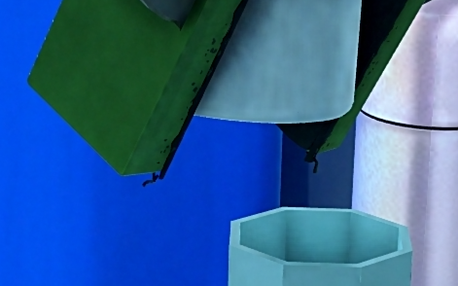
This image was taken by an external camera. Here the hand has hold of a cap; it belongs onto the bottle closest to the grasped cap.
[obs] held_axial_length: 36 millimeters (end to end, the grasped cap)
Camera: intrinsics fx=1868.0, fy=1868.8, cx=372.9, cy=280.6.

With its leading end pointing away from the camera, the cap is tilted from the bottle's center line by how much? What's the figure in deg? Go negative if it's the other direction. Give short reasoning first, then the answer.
If it were straight, the cap would be seen about 75° from end-on
It's seen about 80° from end-on
Its back end leans 80 - 75 = 5° away from the camera, so its leading end points towards the camera
Final answer: -5
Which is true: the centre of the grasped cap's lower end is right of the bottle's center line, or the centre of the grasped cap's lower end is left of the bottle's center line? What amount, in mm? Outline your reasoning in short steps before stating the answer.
Leading end at [236, 102], bottle at [320, 235]
Gap along the axis ≈ 18.8 mm
Pushed straight on, it lands at [233, 220]
Its miss has a component of 87.8 px left
Scale that way ≈ 6.56 px/mm
Offset = 87.8 / 6.56 = 13.4 mm
Final answer: left, 13.4 mm
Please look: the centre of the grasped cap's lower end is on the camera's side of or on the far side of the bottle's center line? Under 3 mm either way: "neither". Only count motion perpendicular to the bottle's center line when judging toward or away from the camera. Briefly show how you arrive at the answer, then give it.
Leading end at [236, 102], bottle at [320, 235]
Gap along the axis ≈ 18.8 mm
Pushed straight on, it lands at [233, 220]
Its miss has a component of 11.4 px away from the camera
Scale that way ≈ 2.11 px/mm
Offset = 11.4 / 2.11 = 5.4 mm
Final answer: far side
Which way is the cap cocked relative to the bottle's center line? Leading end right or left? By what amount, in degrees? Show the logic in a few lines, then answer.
Leading end at [236, 102]
10 mm back along its center line: [242, 35]
If it were straight, that would be at [238, 36]
The difference has a component of 3.7 px right
At about 6.75 px/mm, that's 3.7 / 6.75 = 0.5 mm
Its back end leans asin(0.5 / 10) = 3° that way, so its leading end points left
Final answer: left, 3 degrees
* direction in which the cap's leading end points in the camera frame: [-0.10, 0.96, 0.26]
